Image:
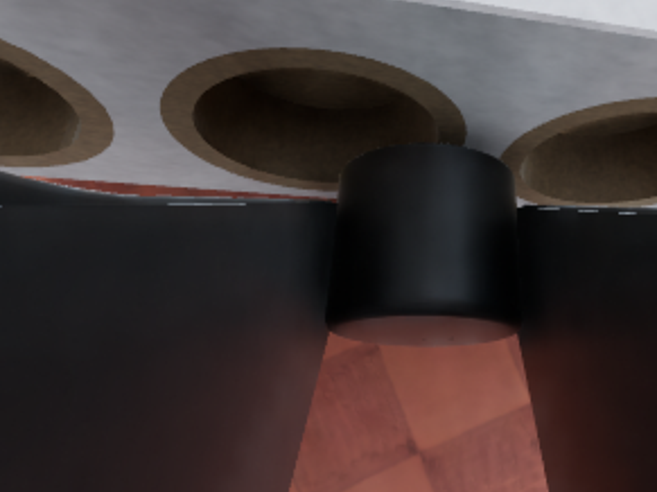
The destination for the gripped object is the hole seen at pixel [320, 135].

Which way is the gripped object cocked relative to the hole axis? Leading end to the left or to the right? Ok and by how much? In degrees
1° right
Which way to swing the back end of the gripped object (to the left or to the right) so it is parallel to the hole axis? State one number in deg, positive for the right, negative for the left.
1
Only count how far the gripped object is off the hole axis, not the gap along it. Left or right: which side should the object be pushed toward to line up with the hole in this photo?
left
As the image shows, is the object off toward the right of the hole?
Yes
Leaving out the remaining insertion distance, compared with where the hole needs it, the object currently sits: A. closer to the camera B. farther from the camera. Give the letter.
B
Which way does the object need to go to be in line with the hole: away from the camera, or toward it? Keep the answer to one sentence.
It needs to go toward the camera.
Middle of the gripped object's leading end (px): (427, 181)
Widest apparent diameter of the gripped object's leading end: 176 px
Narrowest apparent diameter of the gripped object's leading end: 71 px
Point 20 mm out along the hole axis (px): (306, 271)
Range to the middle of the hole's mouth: 8.7 cm
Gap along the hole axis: 0.0018 m
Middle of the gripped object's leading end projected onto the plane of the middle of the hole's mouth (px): (427, 172)
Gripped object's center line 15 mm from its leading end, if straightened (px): (427, 271)
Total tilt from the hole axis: 1°
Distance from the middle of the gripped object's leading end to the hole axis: 0.0203 m
